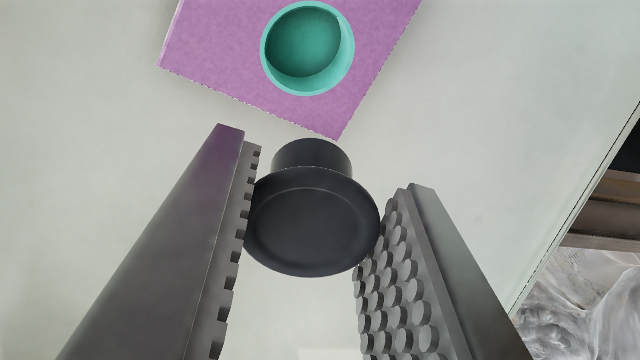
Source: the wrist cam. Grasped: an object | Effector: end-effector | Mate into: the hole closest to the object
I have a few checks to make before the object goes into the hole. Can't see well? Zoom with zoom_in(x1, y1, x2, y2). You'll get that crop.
zoom_in(170, 0, 530, 360)
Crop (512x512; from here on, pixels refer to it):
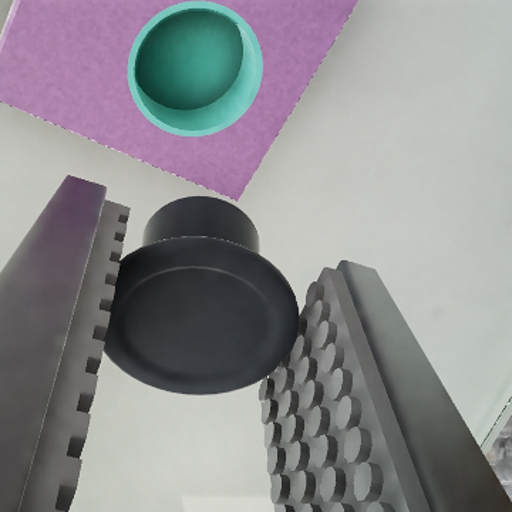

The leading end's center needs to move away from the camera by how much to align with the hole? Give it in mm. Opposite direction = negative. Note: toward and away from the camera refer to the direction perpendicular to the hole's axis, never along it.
-11.8
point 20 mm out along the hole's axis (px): (218, 115)
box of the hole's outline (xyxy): [134, 8, 256, 130]

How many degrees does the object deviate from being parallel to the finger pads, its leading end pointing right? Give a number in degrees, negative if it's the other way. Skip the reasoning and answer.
-0.3
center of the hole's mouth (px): (196, 72)
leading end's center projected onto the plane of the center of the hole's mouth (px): (171, 152)

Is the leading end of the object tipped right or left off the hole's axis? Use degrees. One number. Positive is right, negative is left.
12.7

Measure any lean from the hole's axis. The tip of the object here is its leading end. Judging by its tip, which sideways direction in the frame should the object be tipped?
Left

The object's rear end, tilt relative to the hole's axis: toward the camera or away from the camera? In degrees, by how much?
away, 1.2°
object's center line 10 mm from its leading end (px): (198, 291)
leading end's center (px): (200, 243)
